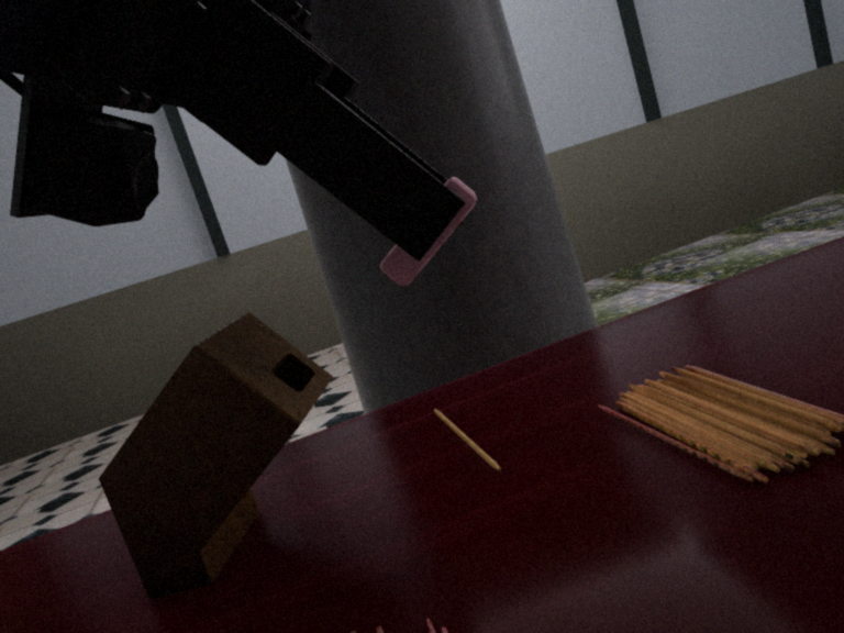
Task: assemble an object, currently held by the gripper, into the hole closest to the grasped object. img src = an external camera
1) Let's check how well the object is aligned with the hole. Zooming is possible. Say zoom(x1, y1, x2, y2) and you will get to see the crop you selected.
zoom(130, 130, 510, 510)
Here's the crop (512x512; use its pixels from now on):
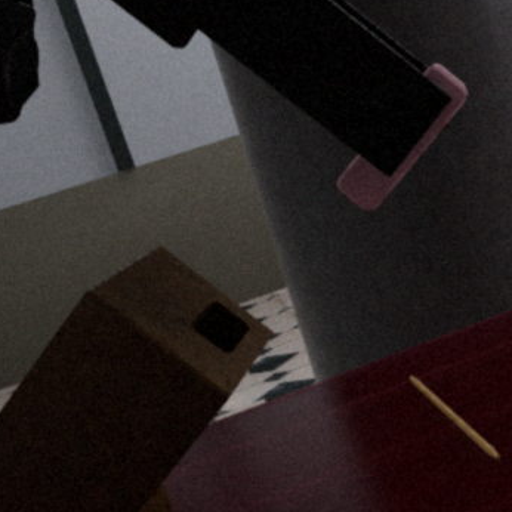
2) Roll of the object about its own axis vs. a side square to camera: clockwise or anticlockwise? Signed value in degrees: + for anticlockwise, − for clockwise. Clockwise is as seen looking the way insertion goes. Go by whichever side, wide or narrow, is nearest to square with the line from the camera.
+2
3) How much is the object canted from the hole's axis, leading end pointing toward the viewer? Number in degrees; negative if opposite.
0
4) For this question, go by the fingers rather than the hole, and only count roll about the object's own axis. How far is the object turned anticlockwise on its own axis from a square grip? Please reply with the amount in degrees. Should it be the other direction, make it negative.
+2
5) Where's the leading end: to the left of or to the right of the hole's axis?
right
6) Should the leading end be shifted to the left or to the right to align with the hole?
left
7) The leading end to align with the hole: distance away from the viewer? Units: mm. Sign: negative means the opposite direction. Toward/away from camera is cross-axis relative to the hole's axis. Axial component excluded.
-0.5
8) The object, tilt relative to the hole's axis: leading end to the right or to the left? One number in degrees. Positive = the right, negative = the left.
-1
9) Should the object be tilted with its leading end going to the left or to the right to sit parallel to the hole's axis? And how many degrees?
right, 1°
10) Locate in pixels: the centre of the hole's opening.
(221, 326)
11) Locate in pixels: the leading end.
(355, 194)
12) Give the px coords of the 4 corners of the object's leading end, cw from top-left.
(343, 172), (377, 200), (369, 217), (331, 186)
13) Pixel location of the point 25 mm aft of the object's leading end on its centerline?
(448, 80)
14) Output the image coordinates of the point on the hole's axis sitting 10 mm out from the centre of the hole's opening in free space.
(253, 284)
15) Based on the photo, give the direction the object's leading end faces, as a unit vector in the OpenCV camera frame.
[-0.63, 0.74, 0.22]
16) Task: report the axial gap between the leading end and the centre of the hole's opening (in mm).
34.3 mm
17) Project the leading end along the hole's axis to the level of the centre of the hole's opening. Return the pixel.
(241, 340)
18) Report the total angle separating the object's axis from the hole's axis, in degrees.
1°
